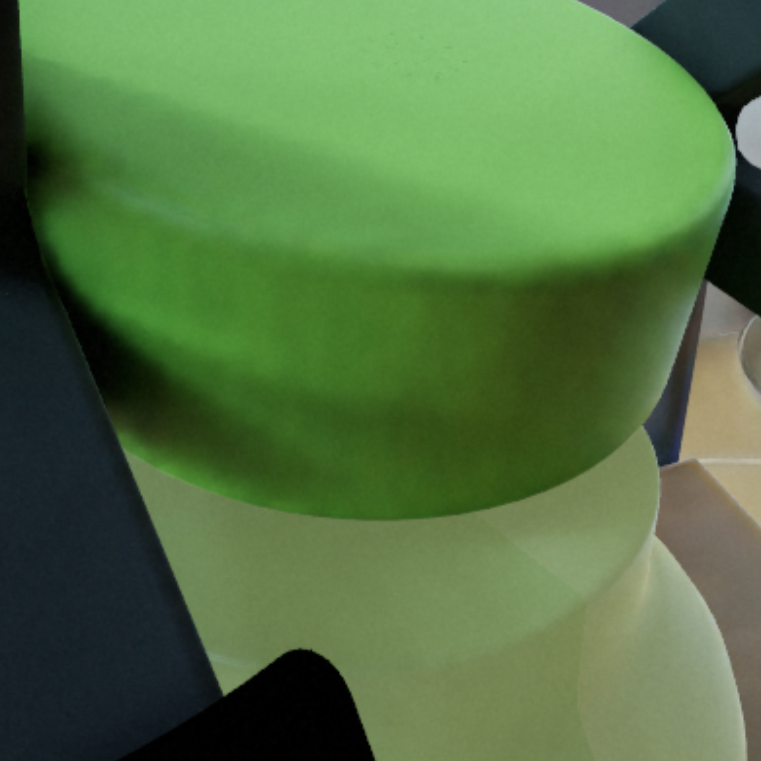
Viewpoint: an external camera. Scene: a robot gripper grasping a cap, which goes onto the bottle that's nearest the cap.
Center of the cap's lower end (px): x=397, y=300
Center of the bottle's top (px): x=401, y=456
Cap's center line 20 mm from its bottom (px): x=413, y=82
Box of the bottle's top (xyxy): [75, 325, 660, 675]
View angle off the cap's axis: 51°
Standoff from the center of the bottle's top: 7.3 mm
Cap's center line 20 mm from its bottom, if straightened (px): x=388, y=62
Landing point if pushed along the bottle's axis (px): x=399, y=372
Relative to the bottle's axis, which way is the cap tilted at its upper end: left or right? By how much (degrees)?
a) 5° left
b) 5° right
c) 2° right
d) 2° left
b
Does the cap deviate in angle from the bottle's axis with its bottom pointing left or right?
Left
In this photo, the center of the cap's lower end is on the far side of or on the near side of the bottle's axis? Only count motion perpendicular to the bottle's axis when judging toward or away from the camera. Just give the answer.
Far side
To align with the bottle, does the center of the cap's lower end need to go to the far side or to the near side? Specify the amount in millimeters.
Near side, 12.3 mm
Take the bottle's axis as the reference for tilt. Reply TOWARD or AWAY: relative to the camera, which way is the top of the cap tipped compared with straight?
TOWARD
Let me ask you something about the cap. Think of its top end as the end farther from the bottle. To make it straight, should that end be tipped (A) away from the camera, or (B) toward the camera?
A
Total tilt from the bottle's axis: 11°
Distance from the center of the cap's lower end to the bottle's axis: 12.3 mm
